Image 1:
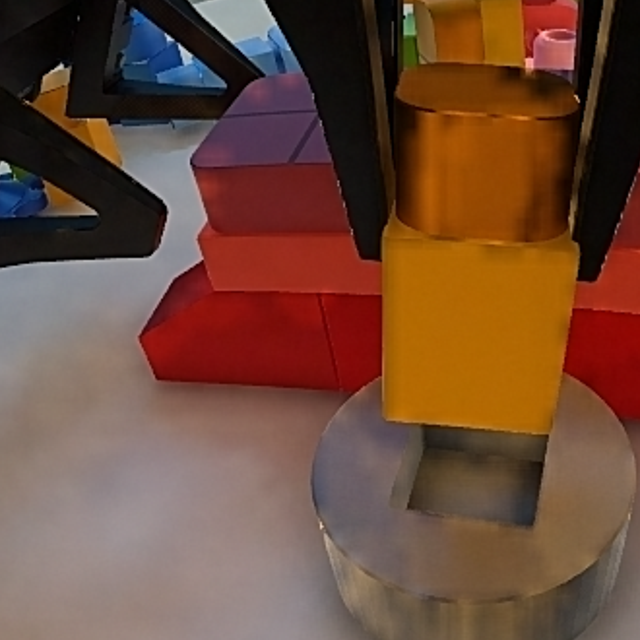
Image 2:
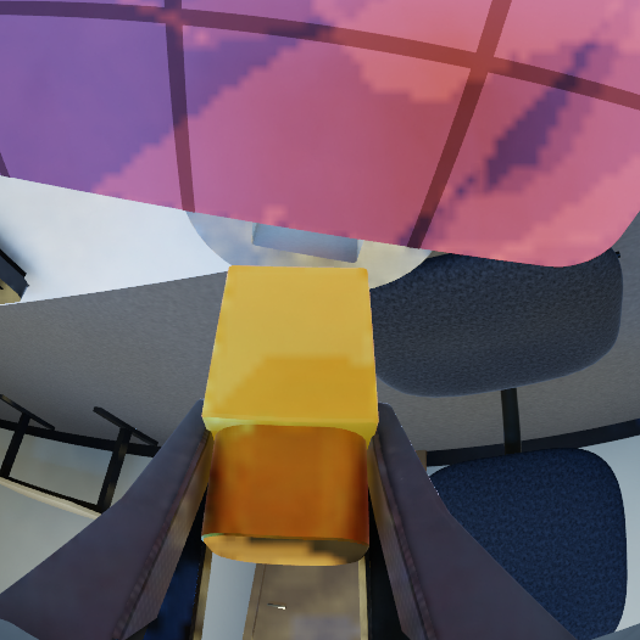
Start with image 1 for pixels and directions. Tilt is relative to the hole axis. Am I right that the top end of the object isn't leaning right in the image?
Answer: No

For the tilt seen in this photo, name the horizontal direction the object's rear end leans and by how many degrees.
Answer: Right, 6°

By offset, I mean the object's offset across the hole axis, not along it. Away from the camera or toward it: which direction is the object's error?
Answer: Toward the camera.

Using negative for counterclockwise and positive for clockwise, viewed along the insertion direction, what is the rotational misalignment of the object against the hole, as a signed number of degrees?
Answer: -8°

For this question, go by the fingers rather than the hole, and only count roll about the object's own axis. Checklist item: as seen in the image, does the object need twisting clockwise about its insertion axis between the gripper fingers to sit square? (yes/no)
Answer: Yes

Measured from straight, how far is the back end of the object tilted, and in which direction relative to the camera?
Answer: 6°, away from the camera
